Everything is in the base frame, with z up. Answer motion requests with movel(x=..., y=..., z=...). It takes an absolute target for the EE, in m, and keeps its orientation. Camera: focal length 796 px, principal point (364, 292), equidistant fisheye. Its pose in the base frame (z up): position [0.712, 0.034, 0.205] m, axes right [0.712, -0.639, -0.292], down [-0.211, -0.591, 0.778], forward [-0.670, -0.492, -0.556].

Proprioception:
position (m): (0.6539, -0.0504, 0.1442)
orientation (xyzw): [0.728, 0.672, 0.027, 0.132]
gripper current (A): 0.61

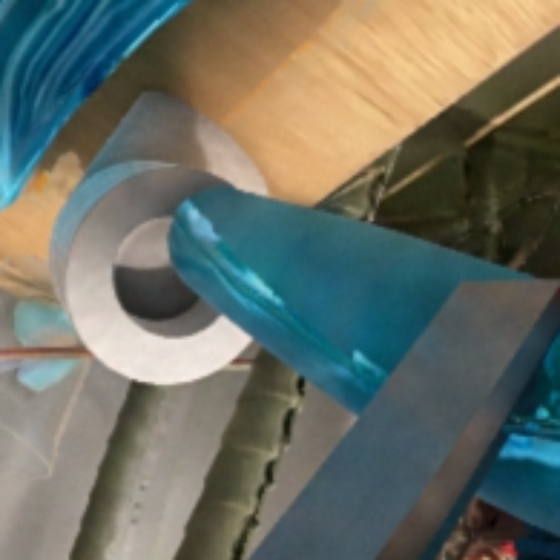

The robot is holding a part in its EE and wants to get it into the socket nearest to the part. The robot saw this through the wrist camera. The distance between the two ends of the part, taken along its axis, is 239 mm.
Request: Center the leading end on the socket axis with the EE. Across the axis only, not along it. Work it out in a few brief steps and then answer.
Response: Now at (0.6539, -0.0504, 0.1442)
Move by (-0.0089, 0.0044, 0.0160)
x: 0.6539 - 0.0089 = 0.6450
y: -0.0504 + 0.0044 = -0.0460
z: 0.1442 + 0.0160 = 0.1602
=> movel(x=0.6450, y=-0.0460, z=0.1602)
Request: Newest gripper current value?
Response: 0.61 A
